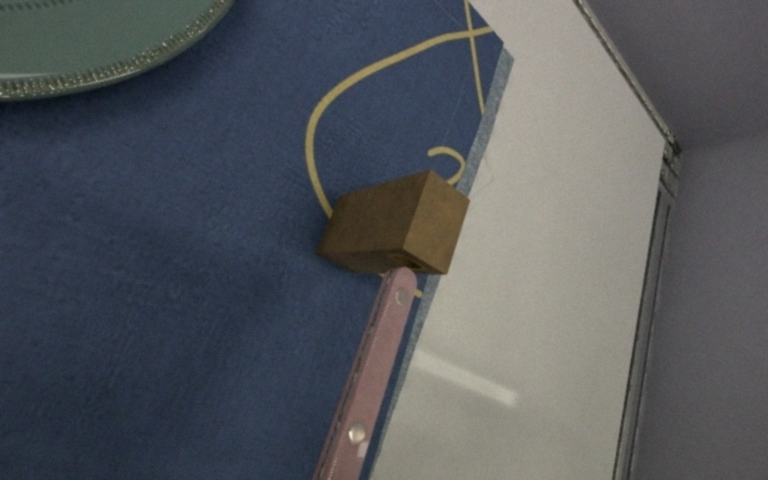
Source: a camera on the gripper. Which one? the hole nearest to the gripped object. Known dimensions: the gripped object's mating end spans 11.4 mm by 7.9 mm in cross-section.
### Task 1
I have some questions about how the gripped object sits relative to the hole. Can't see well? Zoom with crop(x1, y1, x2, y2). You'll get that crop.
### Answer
crop(320, 240, 470, 390)
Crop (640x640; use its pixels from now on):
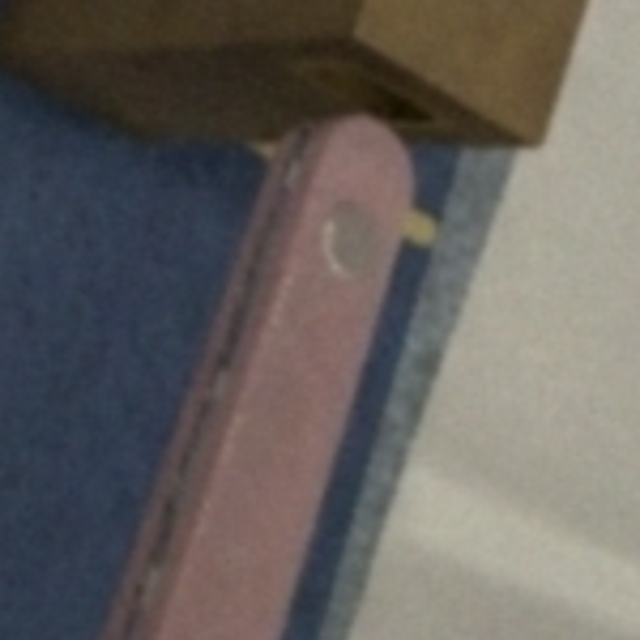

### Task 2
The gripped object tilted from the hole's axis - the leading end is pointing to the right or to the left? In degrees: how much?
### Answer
left, 1 deg

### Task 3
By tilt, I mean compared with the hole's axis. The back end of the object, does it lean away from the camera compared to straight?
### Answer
No

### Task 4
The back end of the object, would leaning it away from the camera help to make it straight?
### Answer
Yes

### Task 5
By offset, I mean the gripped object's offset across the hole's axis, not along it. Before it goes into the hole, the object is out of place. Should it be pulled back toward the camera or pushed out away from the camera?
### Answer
Pushed out

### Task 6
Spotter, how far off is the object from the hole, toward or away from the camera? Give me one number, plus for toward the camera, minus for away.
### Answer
+4.8 mm

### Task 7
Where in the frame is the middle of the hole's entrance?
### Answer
(368,94)

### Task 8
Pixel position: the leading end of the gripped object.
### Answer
(359,128)

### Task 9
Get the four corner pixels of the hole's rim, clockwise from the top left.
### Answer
(291,67), (350,65), (445,122), (385,122)

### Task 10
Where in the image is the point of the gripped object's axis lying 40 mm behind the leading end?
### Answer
(213,570)

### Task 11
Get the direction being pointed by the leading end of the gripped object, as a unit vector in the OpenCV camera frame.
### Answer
[0.31, -0.82, 0.48]

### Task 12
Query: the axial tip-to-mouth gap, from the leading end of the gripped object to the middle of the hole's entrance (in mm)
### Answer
4.6 mm

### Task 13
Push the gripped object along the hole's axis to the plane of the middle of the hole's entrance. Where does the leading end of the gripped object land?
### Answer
(375,82)
